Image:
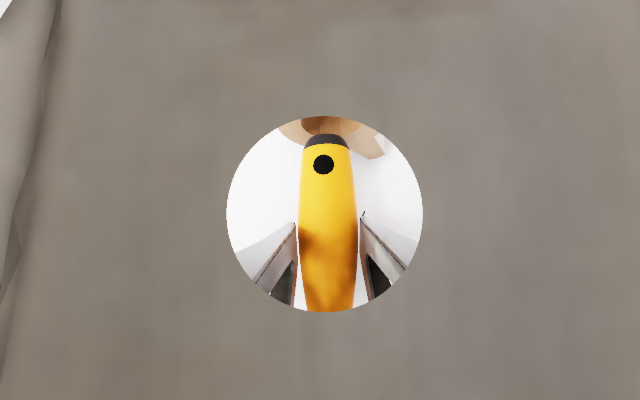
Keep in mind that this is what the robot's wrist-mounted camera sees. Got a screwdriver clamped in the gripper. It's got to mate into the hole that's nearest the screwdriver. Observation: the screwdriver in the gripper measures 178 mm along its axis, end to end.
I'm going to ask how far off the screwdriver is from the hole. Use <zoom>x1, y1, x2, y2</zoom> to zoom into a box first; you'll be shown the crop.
<zoom>180, 70, 510, 400</zoom>
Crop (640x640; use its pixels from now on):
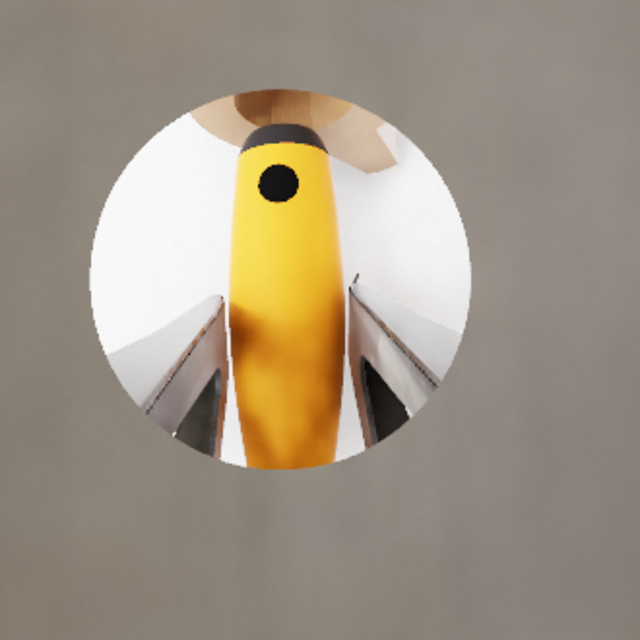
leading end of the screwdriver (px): [282, 138]
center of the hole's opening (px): [294, 98]
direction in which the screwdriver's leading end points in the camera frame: [-0.02, -0.97, 0.23]
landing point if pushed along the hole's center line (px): [282, 124]

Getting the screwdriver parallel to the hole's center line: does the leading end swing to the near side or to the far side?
far side

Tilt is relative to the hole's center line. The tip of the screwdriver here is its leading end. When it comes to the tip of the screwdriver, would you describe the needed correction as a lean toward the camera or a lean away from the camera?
Away

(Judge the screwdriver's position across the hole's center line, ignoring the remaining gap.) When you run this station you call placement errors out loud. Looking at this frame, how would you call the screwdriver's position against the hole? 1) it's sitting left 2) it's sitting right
1

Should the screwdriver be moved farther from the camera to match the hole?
No
